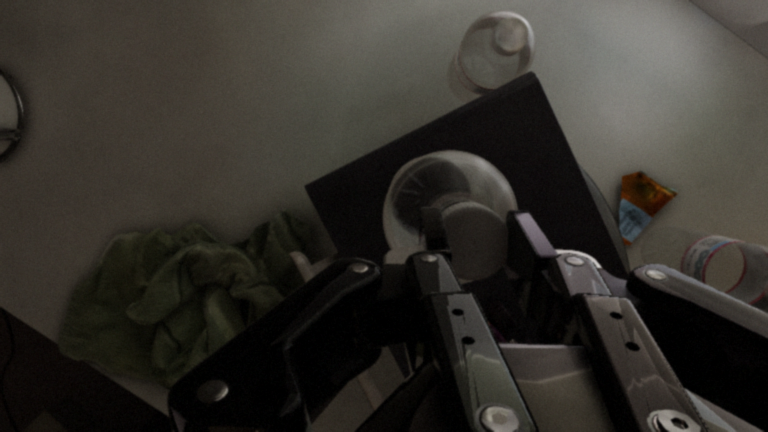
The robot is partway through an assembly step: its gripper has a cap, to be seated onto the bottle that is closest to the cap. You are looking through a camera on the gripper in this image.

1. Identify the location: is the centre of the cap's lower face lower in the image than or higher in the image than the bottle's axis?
lower
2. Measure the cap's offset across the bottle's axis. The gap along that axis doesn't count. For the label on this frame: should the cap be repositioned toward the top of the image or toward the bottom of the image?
Top
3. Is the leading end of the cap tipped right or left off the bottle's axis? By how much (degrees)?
left, 1°
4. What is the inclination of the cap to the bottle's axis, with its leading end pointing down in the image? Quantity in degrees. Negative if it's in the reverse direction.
0
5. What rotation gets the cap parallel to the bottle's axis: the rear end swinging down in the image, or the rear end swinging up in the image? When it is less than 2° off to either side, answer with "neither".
neither
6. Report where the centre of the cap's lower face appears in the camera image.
(467, 238)
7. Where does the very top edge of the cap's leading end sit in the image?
(467, 201)
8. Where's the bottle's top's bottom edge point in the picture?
(458, 262)
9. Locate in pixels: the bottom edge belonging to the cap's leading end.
(466, 273)
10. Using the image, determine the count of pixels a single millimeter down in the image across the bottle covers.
2.4
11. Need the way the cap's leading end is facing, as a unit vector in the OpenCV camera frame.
[0.02, -0.11, 0.99]
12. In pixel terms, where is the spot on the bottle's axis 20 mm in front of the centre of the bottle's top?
(466, 236)
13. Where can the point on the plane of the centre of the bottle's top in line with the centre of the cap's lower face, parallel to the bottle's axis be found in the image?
(462, 232)
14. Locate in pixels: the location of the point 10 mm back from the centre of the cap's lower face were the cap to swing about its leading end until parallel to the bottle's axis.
(471, 242)
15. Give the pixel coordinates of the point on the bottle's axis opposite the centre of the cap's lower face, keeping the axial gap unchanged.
(463, 233)
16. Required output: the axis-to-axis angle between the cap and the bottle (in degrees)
1°
